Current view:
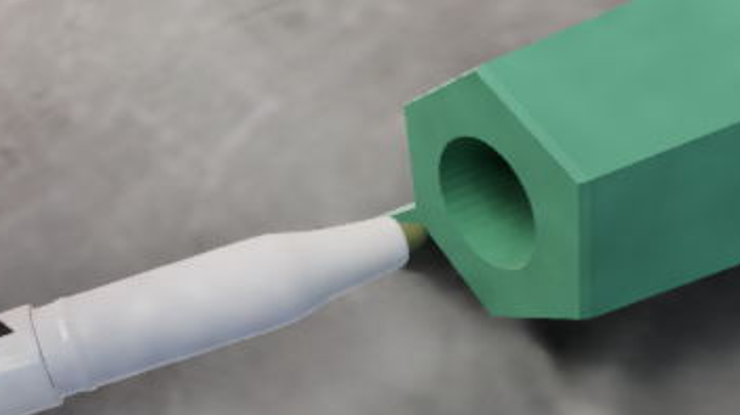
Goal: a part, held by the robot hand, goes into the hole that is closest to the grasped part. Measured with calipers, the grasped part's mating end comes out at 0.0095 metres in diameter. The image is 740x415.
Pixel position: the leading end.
[427, 230]
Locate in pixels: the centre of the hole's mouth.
[484, 203]
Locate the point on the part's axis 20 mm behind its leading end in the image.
[180, 310]
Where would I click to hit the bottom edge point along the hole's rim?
[516, 269]
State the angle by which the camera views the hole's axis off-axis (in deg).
64
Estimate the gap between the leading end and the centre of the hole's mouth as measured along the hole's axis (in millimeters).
3.3
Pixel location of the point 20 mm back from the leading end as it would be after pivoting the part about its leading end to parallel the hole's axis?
[189, 324]
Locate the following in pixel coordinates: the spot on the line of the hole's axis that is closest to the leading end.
[440, 220]
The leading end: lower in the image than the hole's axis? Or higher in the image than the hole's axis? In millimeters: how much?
0.3 mm lower
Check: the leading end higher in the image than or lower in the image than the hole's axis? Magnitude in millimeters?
0.3 mm lower
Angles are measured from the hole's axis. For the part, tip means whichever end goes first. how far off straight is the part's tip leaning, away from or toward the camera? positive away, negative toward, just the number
-6°
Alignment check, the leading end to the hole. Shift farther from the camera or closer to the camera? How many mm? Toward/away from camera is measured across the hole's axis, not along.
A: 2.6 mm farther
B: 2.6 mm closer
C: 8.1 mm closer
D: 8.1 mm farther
B
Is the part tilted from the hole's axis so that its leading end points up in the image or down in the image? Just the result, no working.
down
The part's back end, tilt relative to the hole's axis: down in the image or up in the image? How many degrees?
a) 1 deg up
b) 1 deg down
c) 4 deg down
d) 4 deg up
d
